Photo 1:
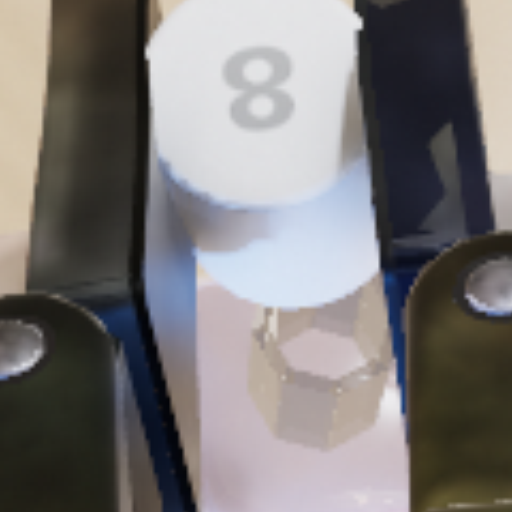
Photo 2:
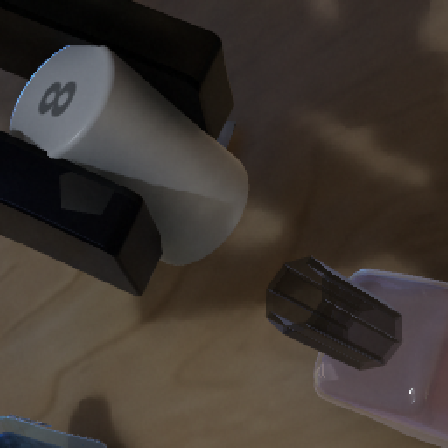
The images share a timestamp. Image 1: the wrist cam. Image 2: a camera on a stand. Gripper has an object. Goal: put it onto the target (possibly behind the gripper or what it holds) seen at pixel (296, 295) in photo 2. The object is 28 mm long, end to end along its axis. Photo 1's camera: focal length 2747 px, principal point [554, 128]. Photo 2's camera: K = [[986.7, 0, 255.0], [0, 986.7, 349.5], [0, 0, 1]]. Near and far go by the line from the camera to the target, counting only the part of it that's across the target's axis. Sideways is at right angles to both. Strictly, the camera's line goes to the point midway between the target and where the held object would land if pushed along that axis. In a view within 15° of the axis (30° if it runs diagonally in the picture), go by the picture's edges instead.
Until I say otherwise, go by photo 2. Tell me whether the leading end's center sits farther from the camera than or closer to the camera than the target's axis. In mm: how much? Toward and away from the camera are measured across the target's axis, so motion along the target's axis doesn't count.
Closer, 2.1 mm
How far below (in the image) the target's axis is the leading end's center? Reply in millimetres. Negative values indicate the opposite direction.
-4.1
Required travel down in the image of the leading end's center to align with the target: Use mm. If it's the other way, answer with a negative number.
4.1
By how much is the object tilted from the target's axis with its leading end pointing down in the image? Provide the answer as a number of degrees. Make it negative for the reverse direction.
6
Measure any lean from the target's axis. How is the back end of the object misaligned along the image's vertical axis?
Tilted up
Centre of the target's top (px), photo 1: [329, 321]
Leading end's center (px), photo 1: [294, 197]
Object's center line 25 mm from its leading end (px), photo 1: [262, 100]
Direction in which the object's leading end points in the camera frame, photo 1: [0.00, 0.29, 0.96]
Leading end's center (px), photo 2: [197, 208]
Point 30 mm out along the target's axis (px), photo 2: [173, 228]
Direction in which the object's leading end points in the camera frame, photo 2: [0.57, 0.38, 0.73]
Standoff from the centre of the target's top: 29.6 mm
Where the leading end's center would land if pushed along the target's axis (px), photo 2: [317, 278]
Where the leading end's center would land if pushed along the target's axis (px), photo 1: [285, 293]
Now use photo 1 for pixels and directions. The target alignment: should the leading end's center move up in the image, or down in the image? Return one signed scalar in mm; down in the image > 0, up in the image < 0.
2.4
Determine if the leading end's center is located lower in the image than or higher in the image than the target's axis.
Higher
